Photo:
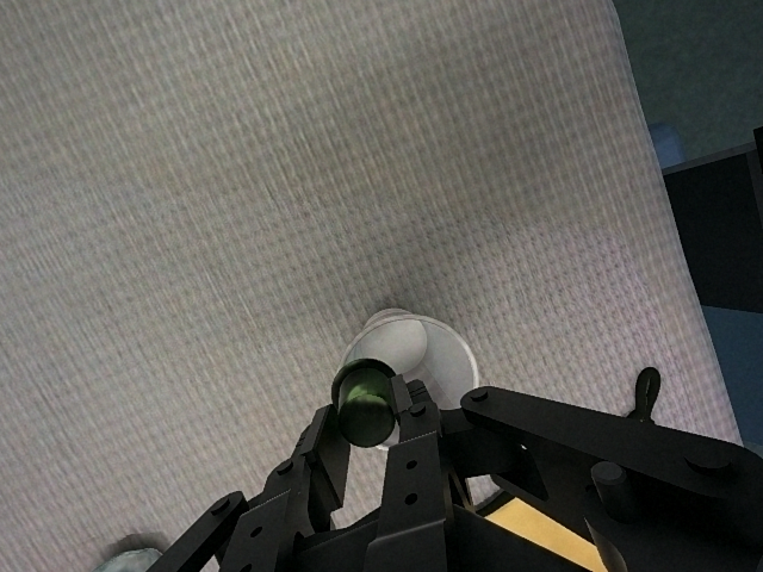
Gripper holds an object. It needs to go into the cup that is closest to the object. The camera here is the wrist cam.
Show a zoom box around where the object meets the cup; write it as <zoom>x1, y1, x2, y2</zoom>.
<zoom>210, 230, 540, 560</zoom>
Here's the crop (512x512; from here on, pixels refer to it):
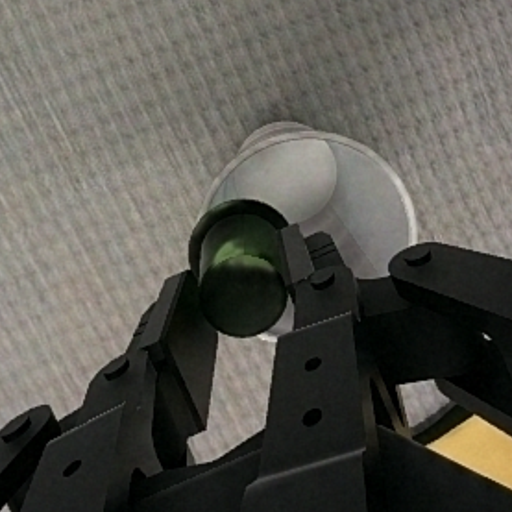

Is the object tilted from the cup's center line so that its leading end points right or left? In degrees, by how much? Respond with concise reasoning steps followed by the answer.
Leading end at [242, 250]
20 mm back along its center line: [243, 281]
If it were straight, that would be at [242, 281]
The difference has a component of 0.4 px right
At about 3.63 px/mm, that's 0.4 / 3.63 = 0.1 mm
Its rear end leans asin(0.1 / 20) = 0° that way
Answer: 0°

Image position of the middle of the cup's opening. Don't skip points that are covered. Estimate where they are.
[307, 241]

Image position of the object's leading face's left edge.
[189, 260]

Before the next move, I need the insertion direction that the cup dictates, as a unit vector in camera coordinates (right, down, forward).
[-0.05, -0.09, 0.99]

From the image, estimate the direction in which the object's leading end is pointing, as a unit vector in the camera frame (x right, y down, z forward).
[-0.06, -0.09, 0.99]

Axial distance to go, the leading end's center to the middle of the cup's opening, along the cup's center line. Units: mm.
3.9 mm

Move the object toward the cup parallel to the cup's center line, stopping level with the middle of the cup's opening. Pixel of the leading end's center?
[242, 245]

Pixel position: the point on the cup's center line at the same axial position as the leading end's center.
[309, 246]
